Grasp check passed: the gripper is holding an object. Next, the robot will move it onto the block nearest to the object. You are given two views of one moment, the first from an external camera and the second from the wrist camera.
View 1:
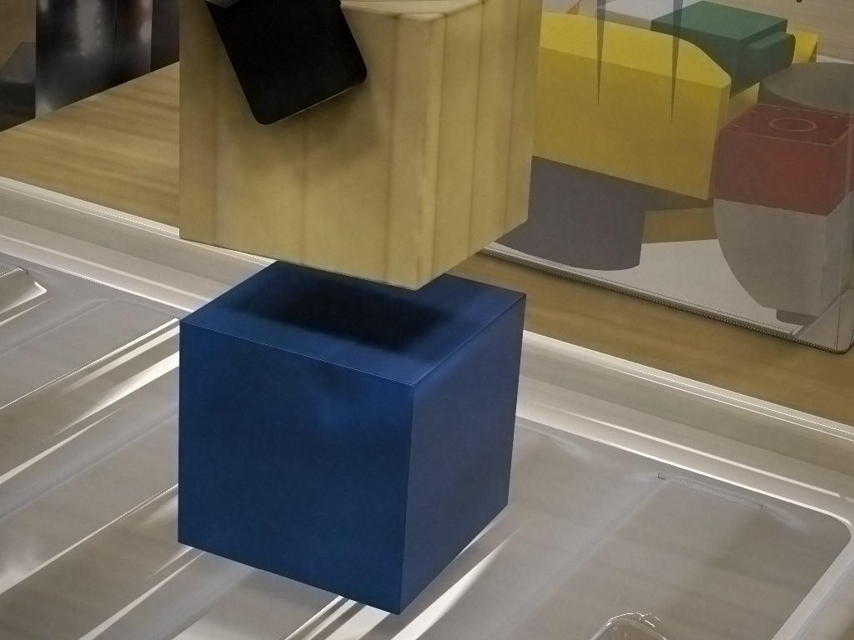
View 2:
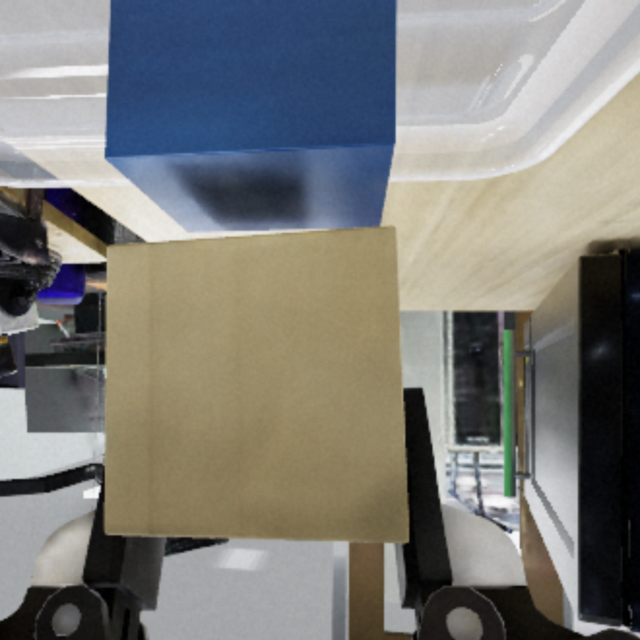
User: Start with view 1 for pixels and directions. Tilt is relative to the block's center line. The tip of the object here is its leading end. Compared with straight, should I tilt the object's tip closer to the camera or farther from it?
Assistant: Farther from the camera.

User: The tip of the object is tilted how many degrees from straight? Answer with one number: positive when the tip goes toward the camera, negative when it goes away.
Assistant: +3.3°

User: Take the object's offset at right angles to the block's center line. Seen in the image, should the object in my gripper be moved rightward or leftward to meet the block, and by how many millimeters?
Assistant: Rightward, 0.8 mm

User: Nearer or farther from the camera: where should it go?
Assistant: nearer

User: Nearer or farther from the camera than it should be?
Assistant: farther

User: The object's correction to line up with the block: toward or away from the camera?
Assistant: Toward
